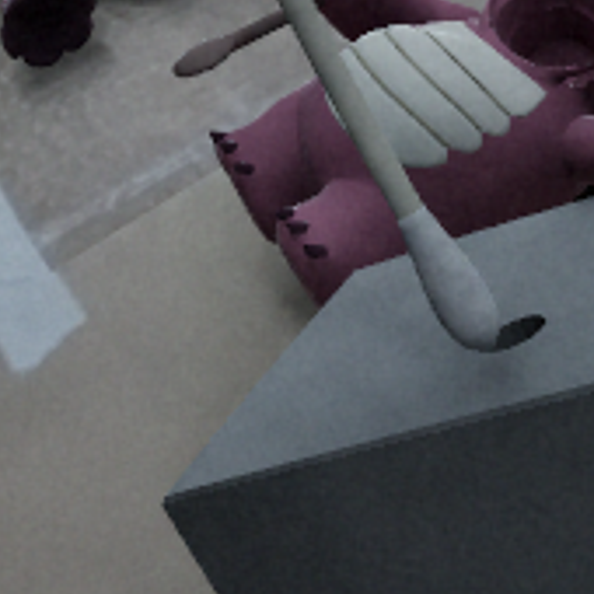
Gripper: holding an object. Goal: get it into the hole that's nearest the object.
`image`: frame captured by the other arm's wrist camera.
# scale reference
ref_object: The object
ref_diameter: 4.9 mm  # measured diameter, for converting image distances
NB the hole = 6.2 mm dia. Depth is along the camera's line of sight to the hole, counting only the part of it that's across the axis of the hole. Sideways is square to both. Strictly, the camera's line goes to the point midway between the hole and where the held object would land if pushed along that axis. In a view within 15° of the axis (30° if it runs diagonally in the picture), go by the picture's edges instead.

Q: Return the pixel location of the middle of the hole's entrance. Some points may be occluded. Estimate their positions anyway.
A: (514, 333)

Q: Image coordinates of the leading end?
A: (489, 348)

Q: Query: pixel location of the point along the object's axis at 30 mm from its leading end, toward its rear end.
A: (315, 40)

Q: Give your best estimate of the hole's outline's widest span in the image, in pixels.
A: 69 px

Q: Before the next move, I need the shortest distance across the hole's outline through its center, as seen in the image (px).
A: 23 px

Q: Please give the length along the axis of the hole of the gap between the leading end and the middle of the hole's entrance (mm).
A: 1.2 mm

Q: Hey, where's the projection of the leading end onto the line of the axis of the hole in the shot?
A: (508, 321)

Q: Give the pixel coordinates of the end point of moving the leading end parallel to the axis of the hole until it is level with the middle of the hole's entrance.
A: (494, 360)

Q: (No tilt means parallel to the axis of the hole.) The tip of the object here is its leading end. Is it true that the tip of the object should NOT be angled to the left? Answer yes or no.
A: no

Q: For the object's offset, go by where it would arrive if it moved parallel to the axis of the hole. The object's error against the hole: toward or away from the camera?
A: Toward

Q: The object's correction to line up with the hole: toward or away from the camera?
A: Away
